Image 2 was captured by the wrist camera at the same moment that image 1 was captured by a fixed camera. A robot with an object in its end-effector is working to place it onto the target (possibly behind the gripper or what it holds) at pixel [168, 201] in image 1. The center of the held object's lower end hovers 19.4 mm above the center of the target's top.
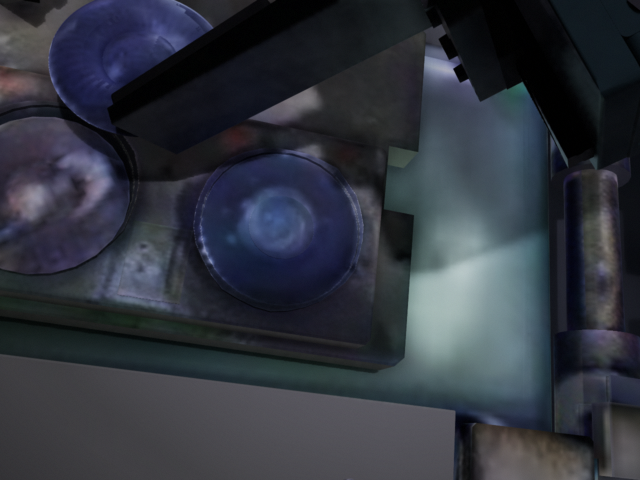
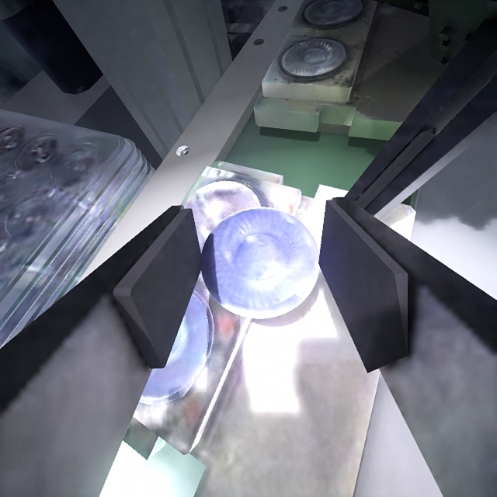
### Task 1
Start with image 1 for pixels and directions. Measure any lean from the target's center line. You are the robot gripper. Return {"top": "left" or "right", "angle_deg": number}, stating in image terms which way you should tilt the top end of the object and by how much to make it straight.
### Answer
{"top": "right", "angle_deg": 2}
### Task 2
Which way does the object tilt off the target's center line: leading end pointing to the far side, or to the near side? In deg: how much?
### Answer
Near side, 5 degrees
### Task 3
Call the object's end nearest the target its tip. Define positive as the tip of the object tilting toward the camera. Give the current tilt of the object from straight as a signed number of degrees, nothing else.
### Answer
5
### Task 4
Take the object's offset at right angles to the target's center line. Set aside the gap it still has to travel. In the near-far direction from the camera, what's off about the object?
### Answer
It's too far from the camera.
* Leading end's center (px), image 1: [141, 61]
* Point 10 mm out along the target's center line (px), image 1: [168, 189]
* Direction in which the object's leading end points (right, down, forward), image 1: [-0.19, 0.37, 0.91]
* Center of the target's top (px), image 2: [197, 272]
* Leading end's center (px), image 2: [258, 256]
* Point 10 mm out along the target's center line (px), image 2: [189, 266]
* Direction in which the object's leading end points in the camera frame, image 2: [0.07, 0.40, 0.91]
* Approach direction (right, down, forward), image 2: [0.16, 0.39, 0.91]
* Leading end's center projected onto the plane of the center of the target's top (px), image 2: [263, 271]
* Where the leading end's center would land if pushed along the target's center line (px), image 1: [143, 98]
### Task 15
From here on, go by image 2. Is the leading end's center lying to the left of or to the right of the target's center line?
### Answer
Right
